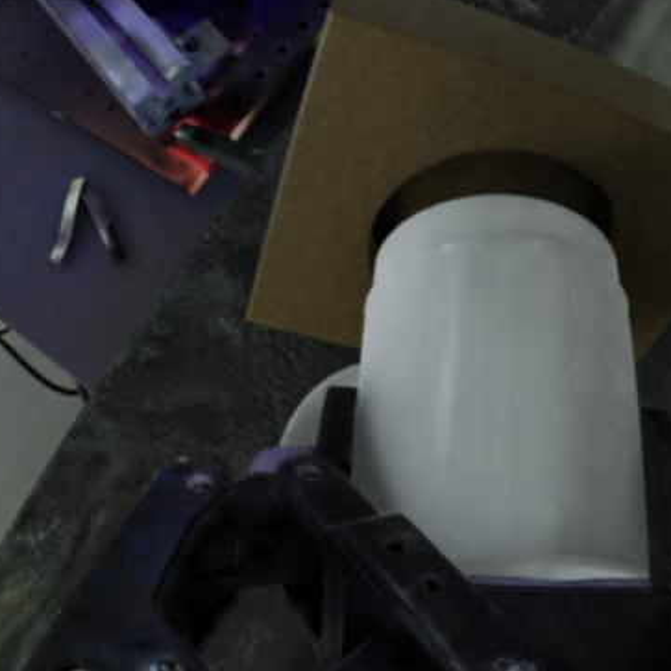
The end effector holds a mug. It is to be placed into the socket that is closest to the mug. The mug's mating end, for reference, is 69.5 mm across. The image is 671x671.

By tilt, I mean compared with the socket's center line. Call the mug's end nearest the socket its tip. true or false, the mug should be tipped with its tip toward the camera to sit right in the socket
false
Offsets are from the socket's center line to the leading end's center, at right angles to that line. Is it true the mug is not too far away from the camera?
Yes
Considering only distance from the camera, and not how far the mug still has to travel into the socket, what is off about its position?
It is too close to the camera
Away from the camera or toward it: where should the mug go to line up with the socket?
Away from it
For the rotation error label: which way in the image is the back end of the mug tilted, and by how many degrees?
Left, 4°
